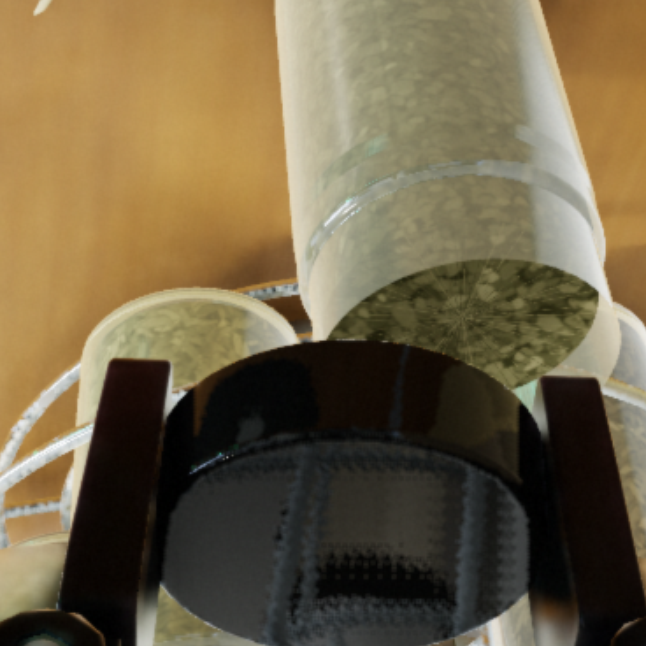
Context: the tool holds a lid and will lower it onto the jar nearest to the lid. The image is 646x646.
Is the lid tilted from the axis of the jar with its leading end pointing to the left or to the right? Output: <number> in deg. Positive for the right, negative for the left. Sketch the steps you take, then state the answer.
Leading end at (352,462)
10 mm back along its center line: (350,535)
If it were straight, that would be at (360,535)
The difference has a component of 9.9 px to the left
At about 8.93 px/mm, that's 9.9 / 8.93 = 1.1 mm
Its tail end leans asin(1.1 / 10) = 6° that way, so its leading end points to the right
Answer: 6
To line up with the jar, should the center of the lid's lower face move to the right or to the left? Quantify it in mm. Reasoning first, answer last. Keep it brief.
Leading end at (352,462), jar at (462,317)
Gap along the axis ≈ 23.4 mm
Pushed straight on, it lands at (336,311)
Its miss has a component of 123.2 px to the left
Scale that way ≈ 7.69 px/mm
Offset = 123.2 / 7.69 = 16.0 mm
Answer: Right, 16.0 mm
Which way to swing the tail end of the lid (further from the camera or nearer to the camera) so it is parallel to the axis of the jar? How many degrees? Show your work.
Leading end at (352,462)
10 mm back along its center line: (350,535)
If it were straight, that would be at (360,535)
The difference has a component of 1.0 px nearer to the camera
At about 4.86 px/mm, that's 1.0 / 4.86 = 0.2 mm
Its tail end leans asin(0.2 / 10) = 1° that way, so its leading end points further from the camera
Answer: Further, 1°
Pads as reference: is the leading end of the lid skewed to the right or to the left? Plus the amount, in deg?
Right, 1°
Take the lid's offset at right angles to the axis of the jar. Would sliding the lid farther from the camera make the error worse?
No
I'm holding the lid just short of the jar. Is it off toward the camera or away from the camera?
It's off toward the camera.
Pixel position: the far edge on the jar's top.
(470,401)
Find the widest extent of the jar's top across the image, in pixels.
279 px
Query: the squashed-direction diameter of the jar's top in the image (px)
178 px
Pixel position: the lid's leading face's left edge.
(160,474)
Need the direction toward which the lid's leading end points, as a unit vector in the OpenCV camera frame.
[-0.05, -0.68, 0.73]
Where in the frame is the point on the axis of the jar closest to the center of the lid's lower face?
(489,464)
